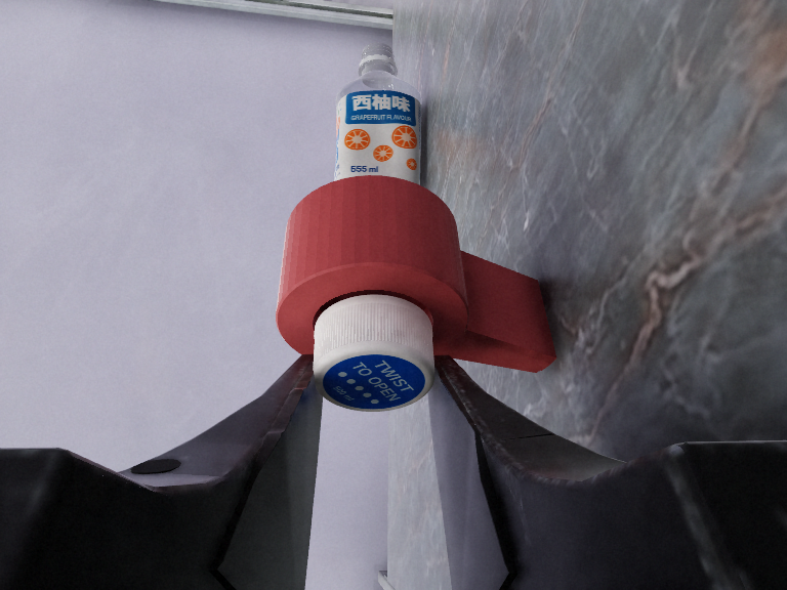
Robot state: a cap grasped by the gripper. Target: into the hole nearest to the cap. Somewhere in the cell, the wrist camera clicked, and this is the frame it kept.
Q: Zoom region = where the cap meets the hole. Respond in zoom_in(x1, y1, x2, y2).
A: zoom_in(240, 230, 440, 430)
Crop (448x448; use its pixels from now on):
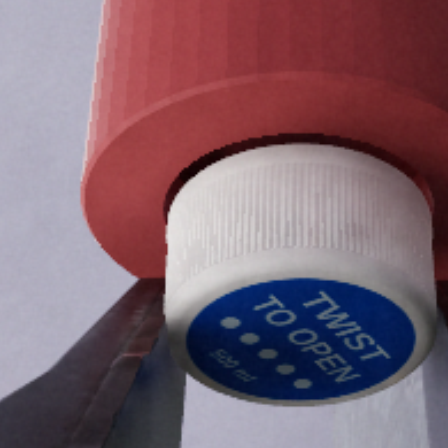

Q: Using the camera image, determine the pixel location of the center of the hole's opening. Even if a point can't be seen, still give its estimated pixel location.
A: (299, 214)

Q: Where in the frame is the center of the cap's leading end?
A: (300, 228)

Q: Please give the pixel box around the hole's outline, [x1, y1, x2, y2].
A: [163, 134, 433, 282]

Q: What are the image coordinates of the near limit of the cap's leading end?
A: (299, 142)

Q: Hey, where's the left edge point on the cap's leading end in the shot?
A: (168, 230)

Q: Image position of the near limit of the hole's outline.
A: (298, 133)

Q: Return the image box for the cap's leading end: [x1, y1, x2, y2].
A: [167, 142, 430, 301]

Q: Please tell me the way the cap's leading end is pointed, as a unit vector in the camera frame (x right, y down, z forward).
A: [-0.03, -0.76, 0.65]

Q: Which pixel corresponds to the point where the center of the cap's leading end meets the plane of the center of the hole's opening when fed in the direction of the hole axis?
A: (300, 214)

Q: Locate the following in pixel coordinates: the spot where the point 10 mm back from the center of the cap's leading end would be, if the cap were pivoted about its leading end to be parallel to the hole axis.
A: (301, 303)

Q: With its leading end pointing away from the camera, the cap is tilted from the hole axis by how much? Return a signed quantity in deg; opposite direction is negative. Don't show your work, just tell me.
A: 4

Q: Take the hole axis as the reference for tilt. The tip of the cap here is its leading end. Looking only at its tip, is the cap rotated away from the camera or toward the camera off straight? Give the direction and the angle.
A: Away from the camera, 4°

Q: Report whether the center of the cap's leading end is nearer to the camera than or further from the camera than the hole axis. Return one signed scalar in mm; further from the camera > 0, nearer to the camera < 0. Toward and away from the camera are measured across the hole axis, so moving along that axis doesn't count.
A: -0.1
